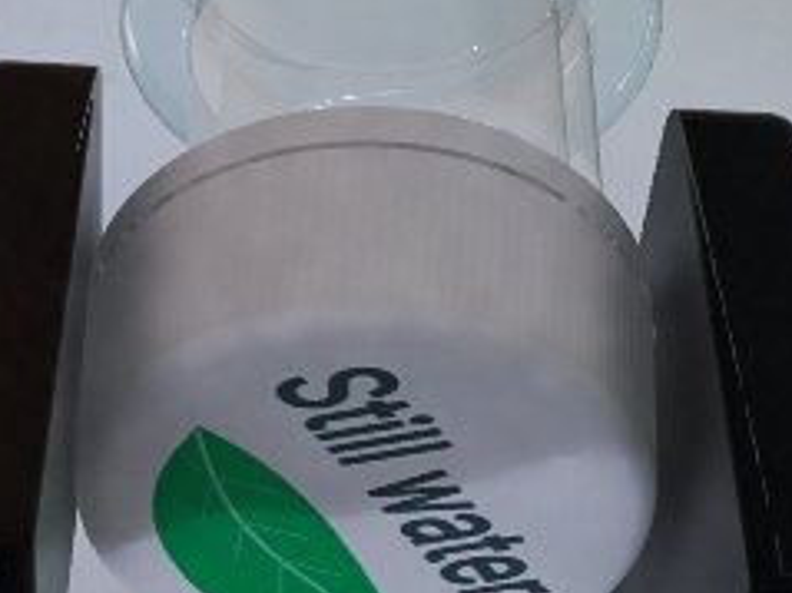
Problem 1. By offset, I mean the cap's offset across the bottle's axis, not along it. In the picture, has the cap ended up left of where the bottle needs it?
Yes
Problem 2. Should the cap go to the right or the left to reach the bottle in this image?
The right
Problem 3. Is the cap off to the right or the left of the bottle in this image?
The left
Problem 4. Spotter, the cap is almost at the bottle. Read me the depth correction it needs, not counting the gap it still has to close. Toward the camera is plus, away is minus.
-1 mm
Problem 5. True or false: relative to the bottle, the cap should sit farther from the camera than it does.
True
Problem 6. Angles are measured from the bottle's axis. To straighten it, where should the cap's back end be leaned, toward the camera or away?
It should be leaned away from the camera.
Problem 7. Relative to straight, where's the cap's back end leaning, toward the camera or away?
It's leaning toward the camera.
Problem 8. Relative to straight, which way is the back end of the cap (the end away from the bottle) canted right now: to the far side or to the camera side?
Camera side
